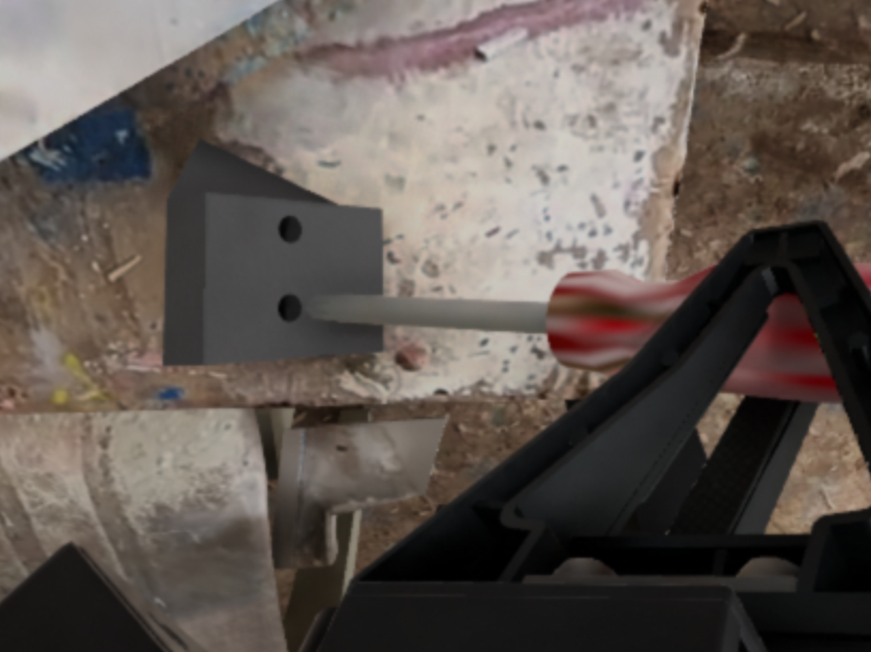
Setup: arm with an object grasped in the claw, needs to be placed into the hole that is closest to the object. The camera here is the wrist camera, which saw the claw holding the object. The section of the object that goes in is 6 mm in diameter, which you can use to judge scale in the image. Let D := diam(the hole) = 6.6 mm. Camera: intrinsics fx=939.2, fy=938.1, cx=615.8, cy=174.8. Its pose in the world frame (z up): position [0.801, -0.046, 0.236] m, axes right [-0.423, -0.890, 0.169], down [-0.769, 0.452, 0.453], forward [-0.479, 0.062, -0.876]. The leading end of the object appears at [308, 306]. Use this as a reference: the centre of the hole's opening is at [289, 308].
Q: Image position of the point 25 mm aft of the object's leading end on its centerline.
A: [386, 310]

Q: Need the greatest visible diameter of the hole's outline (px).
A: 28

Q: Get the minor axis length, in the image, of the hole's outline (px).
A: 23

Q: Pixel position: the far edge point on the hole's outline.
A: [301, 307]

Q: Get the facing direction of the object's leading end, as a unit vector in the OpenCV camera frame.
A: [-0.84, 0.04, 0.55]

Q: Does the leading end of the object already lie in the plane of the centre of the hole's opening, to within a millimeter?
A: no

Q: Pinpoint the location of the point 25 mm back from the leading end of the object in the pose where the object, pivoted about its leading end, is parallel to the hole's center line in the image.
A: [386, 301]

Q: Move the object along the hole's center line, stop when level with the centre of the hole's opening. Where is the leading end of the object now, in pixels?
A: [276, 308]

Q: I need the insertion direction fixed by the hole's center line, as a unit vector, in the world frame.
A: [0.00, 0.83, -0.56]

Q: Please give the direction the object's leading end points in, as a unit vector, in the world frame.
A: [0.06, 0.80, -0.60]

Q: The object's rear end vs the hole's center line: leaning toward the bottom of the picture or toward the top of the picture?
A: down

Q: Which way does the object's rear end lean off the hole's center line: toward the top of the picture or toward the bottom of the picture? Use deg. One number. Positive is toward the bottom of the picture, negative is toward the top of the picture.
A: +4

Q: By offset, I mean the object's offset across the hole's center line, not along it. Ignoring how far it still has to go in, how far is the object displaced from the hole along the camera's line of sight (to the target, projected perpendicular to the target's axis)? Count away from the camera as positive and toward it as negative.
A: -4 mm

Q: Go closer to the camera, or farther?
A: Farther.
